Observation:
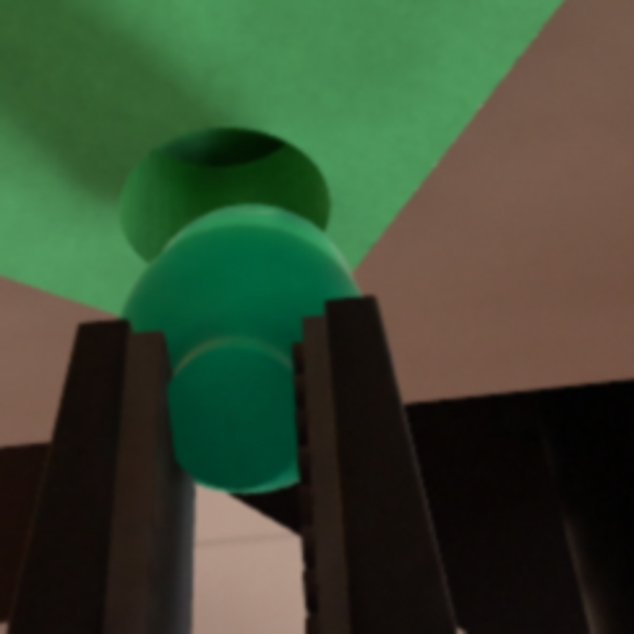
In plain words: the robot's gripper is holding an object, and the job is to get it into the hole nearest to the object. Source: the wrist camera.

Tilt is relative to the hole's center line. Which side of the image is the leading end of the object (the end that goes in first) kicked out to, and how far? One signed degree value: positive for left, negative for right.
-3°
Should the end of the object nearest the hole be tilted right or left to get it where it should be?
left
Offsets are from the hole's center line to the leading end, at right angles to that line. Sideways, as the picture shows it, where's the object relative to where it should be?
Too far right
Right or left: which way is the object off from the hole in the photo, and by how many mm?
Right, 2.6 mm
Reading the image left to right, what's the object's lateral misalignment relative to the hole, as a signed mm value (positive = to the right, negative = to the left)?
+2.6 mm
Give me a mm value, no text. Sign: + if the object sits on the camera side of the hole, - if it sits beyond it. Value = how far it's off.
5.3
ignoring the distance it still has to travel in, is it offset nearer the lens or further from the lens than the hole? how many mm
nearer the lens, 5.3 mm
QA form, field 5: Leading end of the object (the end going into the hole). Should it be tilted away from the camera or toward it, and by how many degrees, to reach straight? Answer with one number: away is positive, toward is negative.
-32°
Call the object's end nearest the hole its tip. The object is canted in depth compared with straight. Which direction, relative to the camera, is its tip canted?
Away from the camera
